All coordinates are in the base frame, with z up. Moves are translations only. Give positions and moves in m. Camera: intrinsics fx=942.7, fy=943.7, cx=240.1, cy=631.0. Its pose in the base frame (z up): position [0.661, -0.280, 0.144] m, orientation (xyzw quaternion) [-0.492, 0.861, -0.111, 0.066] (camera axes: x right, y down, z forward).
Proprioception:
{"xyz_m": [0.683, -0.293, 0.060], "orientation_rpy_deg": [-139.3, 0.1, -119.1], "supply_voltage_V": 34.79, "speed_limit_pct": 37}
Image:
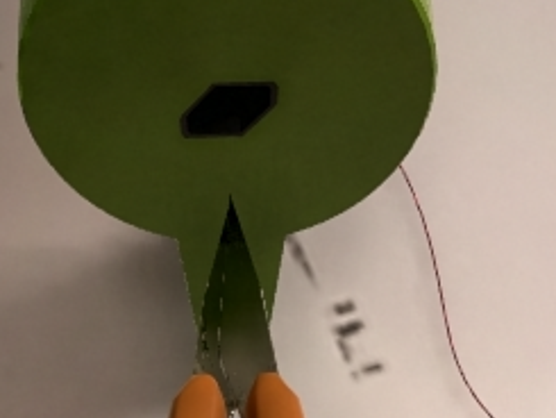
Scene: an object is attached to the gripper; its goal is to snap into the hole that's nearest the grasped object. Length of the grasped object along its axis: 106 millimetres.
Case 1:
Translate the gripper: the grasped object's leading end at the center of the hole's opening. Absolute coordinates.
[0.687, -0.295, 0.068]
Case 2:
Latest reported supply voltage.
34.79 V
